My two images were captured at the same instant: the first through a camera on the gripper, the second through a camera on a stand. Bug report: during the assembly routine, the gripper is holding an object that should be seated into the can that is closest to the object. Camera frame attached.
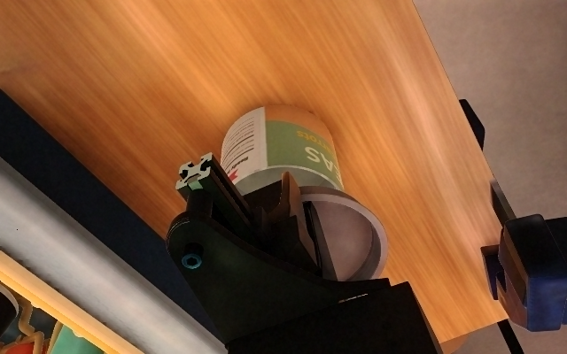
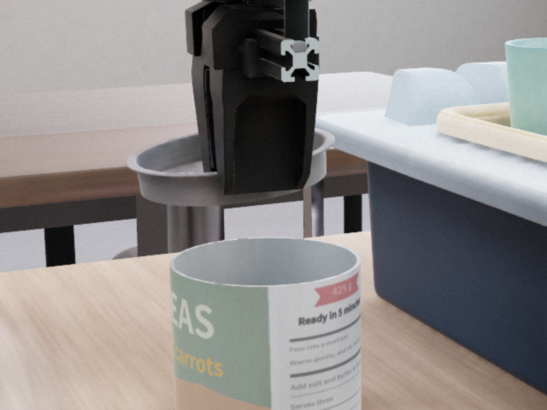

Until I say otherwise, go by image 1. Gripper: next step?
Swing the object's back end 5° left and 3° farther from the camera, pivoting on its leading end. Move the object 8.2 mm left and 10.5 mm farther from the camera. Then push it straight in.

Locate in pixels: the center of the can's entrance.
(282, 218)

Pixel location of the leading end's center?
(303, 244)

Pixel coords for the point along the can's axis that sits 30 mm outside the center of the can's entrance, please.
(285, 265)

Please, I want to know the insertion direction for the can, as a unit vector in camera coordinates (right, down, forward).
[-0.05, -0.60, 0.80]

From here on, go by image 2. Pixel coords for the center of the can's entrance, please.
(265, 260)

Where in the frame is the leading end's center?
(234, 180)

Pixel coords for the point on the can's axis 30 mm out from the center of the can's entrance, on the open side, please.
(263, 170)

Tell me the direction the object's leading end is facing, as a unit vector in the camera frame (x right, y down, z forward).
[0.10, 0.96, 0.25]

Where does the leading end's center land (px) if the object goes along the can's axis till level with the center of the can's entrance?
(236, 268)

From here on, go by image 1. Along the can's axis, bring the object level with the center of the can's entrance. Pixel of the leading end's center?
(298, 200)
